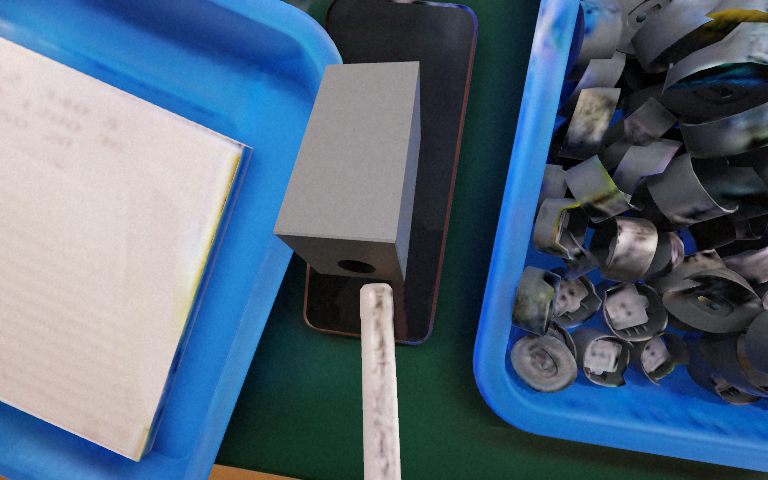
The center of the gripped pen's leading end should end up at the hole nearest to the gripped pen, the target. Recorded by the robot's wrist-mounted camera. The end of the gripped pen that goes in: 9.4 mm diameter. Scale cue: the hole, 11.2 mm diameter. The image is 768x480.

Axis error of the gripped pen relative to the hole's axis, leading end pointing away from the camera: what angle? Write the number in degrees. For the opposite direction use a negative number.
-6.2
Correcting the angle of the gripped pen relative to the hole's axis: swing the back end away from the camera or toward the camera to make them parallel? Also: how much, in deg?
6.2° toward
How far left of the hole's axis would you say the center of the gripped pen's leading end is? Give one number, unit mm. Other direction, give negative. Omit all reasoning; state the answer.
-6
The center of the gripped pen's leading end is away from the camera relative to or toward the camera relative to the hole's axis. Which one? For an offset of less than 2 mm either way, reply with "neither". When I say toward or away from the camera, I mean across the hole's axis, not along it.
neither
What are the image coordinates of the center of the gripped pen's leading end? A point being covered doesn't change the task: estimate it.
(375, 284)
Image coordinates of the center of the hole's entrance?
(356, 266)
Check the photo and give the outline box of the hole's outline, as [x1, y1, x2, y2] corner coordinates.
[337, 259, 375, 273]
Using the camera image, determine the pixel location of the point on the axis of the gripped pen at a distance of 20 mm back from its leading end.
(378, 361)
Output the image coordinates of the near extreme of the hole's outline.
(356, 260)
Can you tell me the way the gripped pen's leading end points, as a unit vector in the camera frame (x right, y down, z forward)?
[-0.04, -0.96, 0.27]
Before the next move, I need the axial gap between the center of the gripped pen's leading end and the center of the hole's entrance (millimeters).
4
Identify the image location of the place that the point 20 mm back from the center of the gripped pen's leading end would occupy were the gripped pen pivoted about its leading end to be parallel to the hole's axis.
(364, 361)
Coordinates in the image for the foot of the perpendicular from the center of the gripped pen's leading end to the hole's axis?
(354, 280)
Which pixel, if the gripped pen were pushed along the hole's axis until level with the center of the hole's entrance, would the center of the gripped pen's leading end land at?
(377, 271)
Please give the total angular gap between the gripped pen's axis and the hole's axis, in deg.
12.4
